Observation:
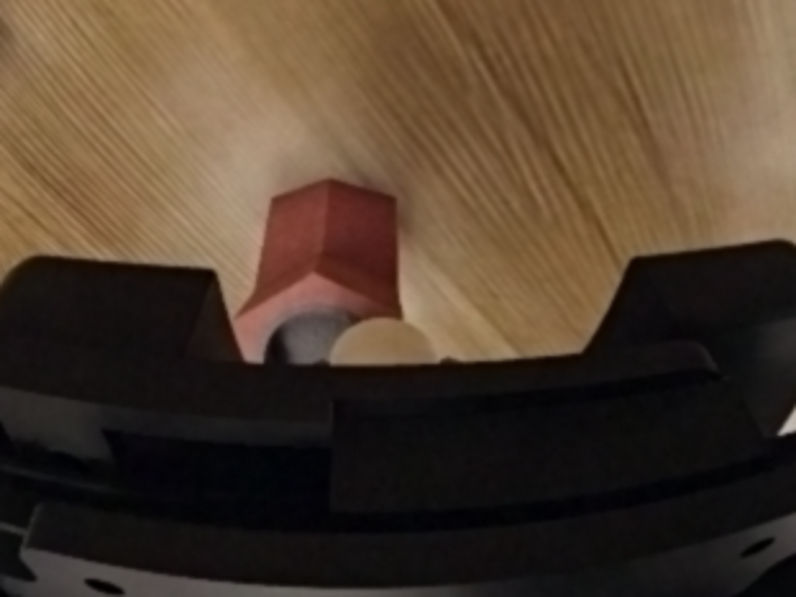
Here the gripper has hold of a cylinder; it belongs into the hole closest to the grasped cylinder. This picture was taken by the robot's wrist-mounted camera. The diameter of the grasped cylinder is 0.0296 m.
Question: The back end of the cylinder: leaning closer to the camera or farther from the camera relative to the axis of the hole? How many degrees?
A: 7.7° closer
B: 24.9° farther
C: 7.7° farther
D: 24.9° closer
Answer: C
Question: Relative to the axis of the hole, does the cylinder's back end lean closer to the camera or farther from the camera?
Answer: Farther
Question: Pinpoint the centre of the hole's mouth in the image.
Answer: (320, 364)
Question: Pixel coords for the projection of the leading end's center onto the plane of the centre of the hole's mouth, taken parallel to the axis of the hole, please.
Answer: (382, 351)
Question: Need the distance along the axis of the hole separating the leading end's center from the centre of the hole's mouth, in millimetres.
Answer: 12.5
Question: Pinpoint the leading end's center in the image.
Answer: (383, 365)
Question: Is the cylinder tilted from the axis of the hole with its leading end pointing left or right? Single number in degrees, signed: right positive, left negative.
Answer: -0.7
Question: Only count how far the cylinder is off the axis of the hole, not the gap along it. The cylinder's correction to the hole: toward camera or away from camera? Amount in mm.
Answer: Away from camera, 5.6 mm.
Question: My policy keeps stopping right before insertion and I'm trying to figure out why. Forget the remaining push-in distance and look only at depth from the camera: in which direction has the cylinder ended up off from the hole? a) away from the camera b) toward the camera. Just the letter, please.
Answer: b
